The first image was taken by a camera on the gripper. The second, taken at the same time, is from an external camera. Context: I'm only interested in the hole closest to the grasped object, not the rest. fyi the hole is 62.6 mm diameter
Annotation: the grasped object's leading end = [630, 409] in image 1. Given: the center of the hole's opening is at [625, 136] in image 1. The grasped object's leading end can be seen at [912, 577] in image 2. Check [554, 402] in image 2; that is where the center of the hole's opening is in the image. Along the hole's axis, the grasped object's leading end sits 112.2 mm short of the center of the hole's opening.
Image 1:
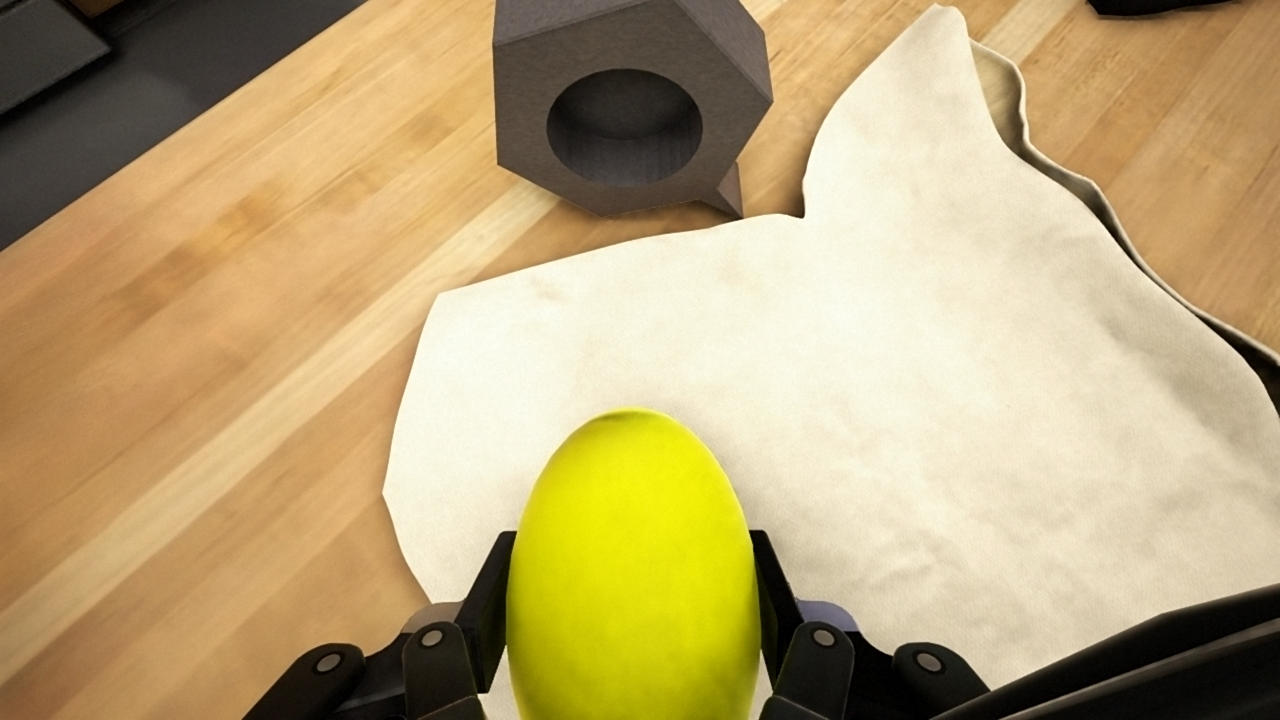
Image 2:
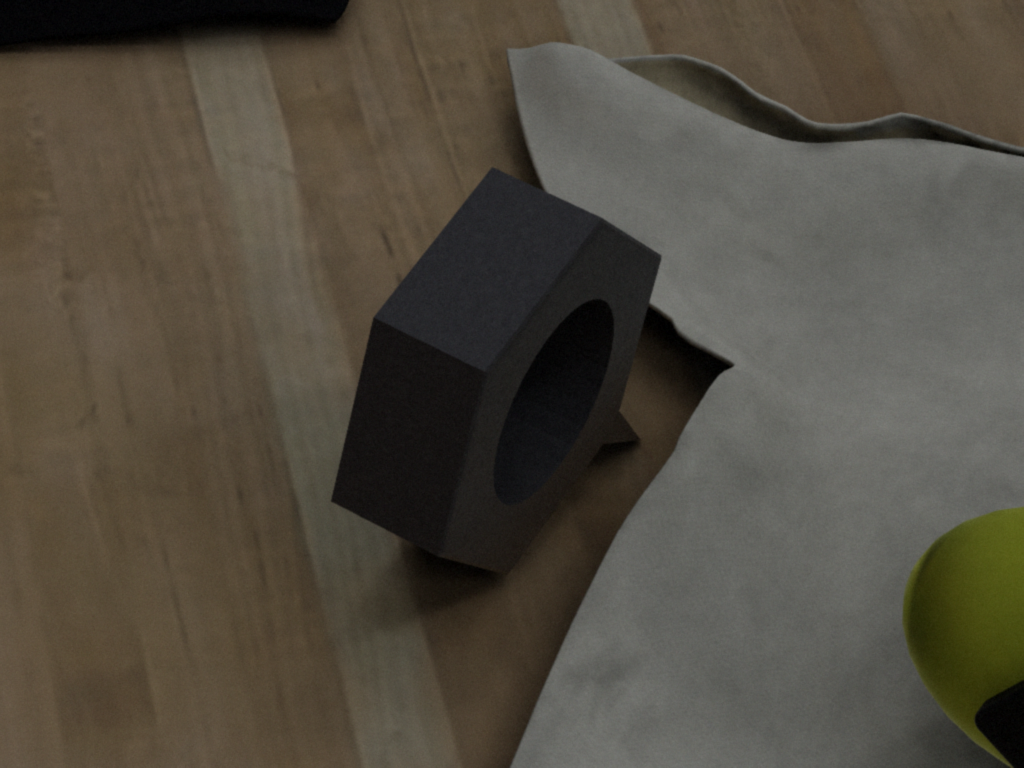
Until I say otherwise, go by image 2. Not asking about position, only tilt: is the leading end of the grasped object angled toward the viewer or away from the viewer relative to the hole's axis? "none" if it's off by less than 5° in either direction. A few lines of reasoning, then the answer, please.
If it were straight, the grasped object would be seen about 77° from end-on
It's seen about 74° from end-on
Its tail end leans 77 - 74 = 3° toward the viewer, so its leading end points away from the viewer
So: none
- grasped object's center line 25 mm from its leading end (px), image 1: [631, 486]
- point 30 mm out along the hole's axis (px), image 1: [626, 200]
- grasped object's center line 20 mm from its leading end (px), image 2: [980, 605]
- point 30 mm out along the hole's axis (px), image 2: [647, 447]
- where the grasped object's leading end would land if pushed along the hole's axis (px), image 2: [554, 402]
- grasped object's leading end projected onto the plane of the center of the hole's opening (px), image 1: [625, 137]
